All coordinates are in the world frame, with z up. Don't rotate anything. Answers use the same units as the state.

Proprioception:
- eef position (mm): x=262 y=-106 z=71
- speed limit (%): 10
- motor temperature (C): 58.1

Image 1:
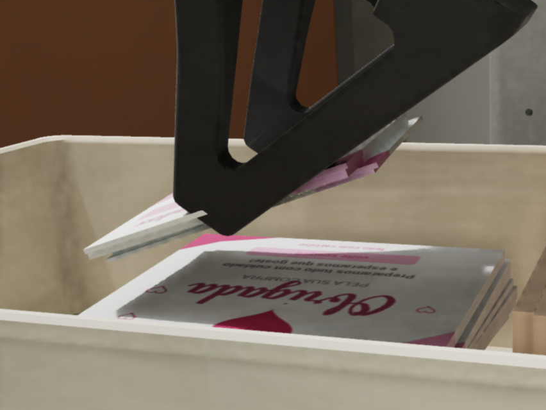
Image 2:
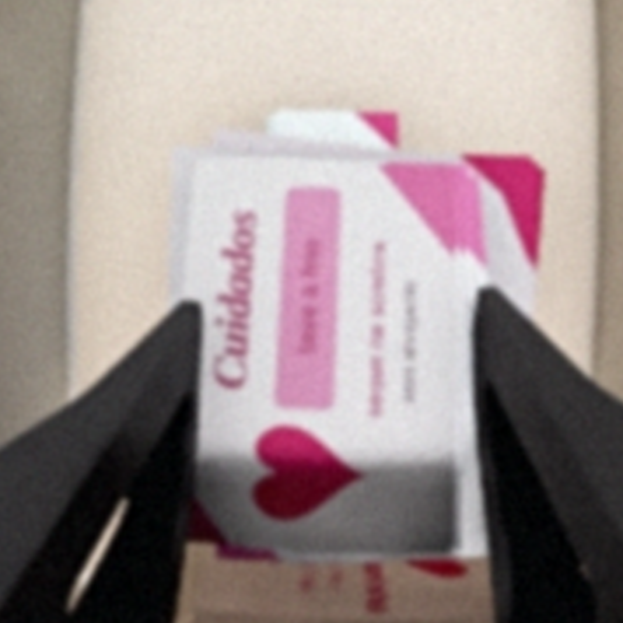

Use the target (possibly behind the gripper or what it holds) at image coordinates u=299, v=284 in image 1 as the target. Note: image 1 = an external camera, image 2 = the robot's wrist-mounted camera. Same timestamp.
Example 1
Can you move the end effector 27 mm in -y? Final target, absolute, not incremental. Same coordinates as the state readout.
x=262 y=-133 z=71
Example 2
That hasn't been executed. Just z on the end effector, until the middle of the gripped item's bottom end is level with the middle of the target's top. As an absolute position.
x=262 y=-106 z=49
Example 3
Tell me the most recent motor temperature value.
58.1 C
